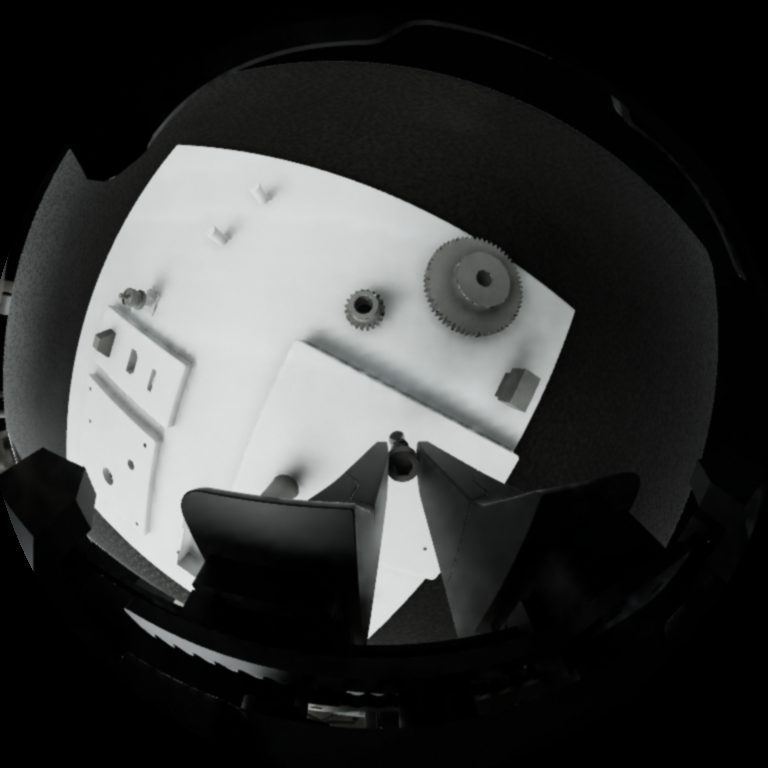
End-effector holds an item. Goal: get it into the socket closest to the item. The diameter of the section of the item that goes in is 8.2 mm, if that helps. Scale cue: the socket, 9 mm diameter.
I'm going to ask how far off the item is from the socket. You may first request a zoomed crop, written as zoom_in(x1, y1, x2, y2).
zoom_in(360, 370, 460, 470)
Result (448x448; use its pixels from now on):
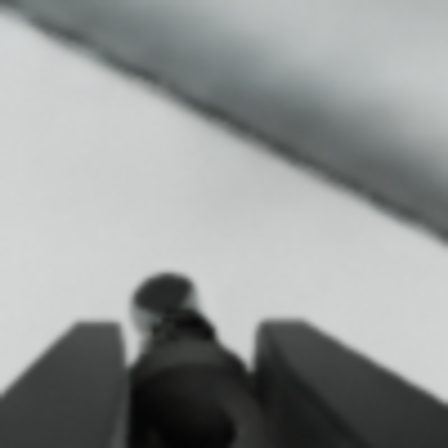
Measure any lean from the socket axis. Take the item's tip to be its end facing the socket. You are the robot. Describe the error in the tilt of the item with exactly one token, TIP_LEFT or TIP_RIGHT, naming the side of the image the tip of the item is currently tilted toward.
TIP_RIGHT
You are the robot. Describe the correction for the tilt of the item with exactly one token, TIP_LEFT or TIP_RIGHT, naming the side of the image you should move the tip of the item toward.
TIP_LEFT
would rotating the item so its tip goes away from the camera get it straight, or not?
no
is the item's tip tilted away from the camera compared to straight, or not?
yes
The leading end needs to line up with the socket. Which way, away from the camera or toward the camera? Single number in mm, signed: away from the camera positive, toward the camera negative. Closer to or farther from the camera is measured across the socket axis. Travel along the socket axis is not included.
2
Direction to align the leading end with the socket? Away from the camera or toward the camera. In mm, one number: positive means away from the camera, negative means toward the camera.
2
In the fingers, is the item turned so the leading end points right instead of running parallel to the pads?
yes
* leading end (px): (179, 343)
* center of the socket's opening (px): (167, 309)
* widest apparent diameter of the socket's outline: 74 px
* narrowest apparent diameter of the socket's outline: 70 px
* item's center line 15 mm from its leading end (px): (185, 386)
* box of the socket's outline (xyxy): [131, 273, 204, 344]
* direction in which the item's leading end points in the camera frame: [0.02, -0.05, 1.00]
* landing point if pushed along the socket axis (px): (164, 295)
